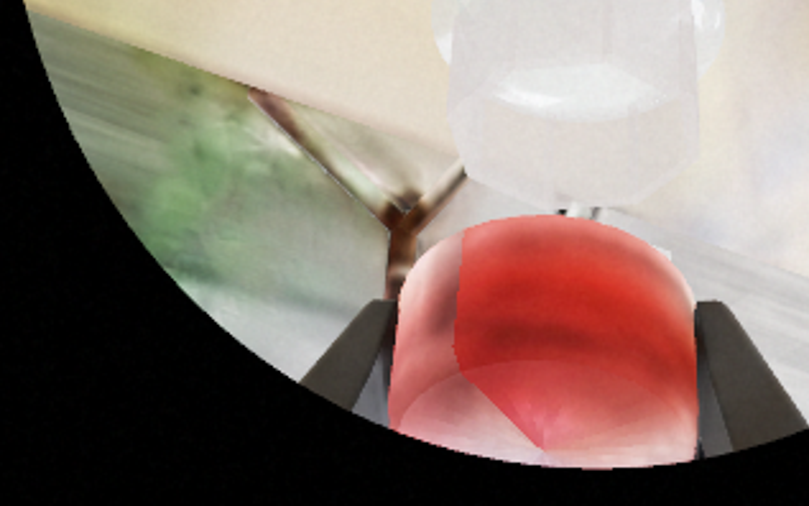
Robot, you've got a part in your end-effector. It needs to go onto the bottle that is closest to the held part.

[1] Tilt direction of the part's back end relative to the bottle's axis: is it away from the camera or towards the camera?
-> towards
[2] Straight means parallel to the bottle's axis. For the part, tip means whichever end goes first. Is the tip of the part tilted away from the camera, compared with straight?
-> Yes
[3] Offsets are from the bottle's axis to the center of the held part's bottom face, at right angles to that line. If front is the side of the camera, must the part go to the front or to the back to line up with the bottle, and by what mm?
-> To the front, 13.5 mm.
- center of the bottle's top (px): (574, 138)
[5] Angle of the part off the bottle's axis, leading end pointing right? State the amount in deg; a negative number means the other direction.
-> 0
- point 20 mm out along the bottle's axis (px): (570, 304)
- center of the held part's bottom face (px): (547, 320)
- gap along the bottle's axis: 14.2 mm
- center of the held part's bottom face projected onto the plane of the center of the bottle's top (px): (550, 211)
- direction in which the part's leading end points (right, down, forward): [0.03, -0.79, 0.61]
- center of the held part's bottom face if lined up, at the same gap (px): (571, 253)
